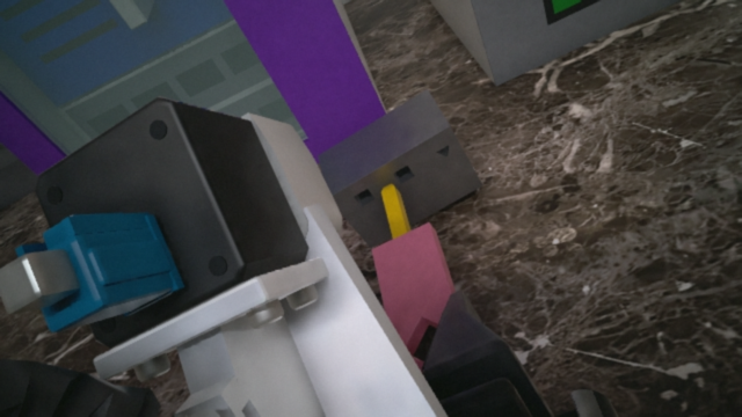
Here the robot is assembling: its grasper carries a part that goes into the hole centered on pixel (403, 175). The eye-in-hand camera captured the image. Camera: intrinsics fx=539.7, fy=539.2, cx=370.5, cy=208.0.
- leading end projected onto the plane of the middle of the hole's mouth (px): (387,183)
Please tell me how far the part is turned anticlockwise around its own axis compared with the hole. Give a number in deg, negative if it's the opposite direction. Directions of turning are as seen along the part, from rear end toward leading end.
1
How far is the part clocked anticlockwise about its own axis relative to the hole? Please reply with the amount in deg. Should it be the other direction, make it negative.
1
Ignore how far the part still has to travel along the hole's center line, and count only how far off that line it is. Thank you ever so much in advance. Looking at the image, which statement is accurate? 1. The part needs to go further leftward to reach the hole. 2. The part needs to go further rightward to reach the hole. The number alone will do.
2
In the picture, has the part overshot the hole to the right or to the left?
It has overshot to the left.
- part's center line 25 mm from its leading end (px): (400,229)
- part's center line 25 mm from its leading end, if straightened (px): (402,222)
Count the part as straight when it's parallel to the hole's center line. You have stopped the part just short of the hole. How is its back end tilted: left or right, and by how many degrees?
Left, 4°
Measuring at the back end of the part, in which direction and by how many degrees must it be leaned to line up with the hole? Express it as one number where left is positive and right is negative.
-4°
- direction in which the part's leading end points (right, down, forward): [-0.17, -0.74, 0.65]
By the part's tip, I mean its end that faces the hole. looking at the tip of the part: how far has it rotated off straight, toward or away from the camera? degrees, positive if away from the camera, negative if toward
-9°
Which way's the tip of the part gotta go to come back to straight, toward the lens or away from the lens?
Away
